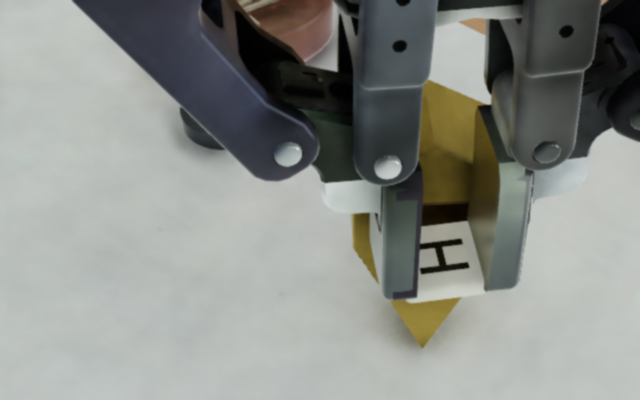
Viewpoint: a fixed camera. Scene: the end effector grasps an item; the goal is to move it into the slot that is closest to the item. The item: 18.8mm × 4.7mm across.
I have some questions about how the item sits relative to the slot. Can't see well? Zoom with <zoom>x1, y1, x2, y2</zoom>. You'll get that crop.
<zoom>340, 150, 500, 310</zoom>
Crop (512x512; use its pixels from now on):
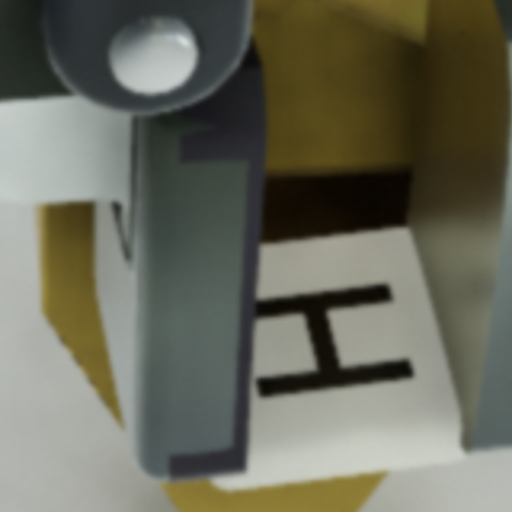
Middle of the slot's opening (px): (291, 209)
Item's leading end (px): (293, 255)
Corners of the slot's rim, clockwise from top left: (147, 182), (439, 169), (431, 236), (146, 249)
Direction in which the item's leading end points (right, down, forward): [-0.11, -0.73, 0.67]
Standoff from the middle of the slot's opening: 1 mm
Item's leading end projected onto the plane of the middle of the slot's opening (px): (291, 242)

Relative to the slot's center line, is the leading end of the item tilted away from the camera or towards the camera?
Towards

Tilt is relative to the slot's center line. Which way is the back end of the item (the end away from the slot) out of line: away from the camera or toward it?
Away from the camera

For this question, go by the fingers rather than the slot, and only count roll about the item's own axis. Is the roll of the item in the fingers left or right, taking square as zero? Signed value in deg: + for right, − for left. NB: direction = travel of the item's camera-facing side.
-2

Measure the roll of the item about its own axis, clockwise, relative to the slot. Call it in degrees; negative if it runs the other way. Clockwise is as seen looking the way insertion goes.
-2

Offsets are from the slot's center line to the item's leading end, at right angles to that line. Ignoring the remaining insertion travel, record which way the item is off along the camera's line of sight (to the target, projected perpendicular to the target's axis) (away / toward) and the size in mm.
Away, 3 mm

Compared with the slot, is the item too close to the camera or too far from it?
Too far

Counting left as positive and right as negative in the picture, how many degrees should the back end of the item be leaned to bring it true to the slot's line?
4°
